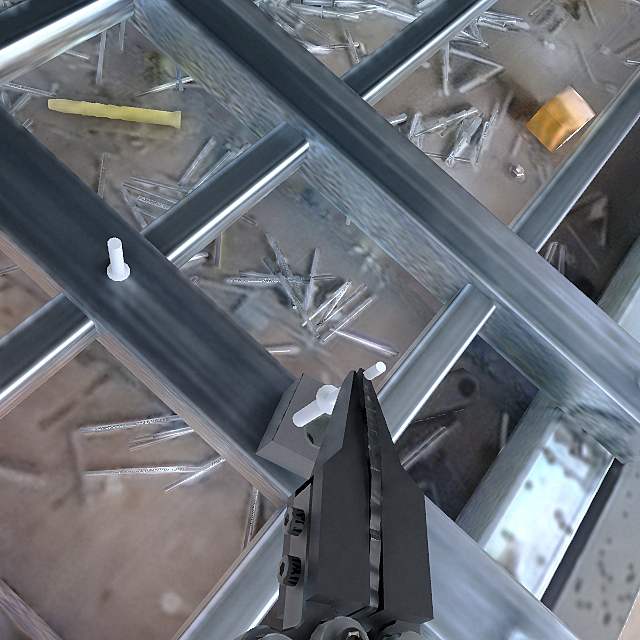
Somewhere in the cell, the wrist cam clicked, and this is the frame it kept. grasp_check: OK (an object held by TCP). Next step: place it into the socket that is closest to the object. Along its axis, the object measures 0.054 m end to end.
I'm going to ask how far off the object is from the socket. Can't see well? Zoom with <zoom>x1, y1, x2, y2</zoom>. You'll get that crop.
<zoom>220, 350, 350, 480</zoom>
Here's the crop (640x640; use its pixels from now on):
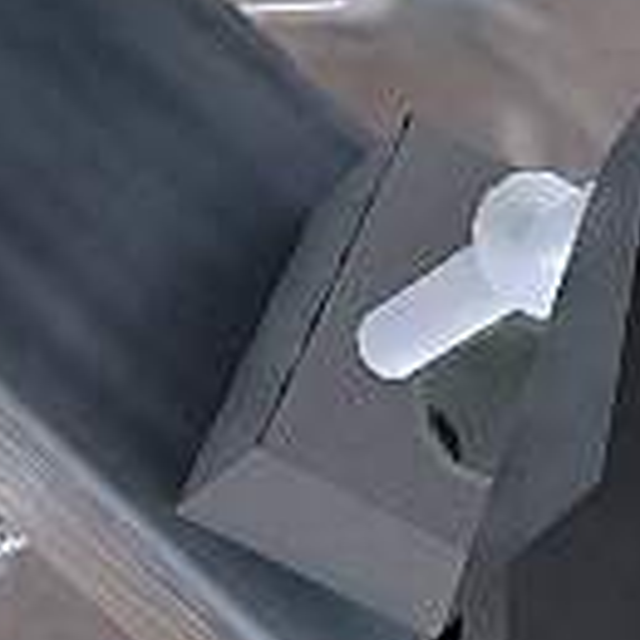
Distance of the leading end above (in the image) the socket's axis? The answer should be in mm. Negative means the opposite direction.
+1.7
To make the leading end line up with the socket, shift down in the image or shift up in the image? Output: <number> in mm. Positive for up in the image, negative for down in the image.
-1.7
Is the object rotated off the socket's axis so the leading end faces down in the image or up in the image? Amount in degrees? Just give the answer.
down, 4.0°
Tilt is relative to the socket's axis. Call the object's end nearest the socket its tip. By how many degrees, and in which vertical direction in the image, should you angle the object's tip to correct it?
4.0° up
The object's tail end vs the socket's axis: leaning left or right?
right
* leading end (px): (391, 342)
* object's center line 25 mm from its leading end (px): (548, 239)
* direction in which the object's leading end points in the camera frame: [-0.40, 0.39, 0.83]
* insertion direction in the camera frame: [-0.27, 0.34, 0.90]
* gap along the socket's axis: 9.4 mm
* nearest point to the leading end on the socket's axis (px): (538, 374)
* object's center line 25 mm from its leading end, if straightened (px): (491, 264)
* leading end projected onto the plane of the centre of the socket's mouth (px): (359, 366)
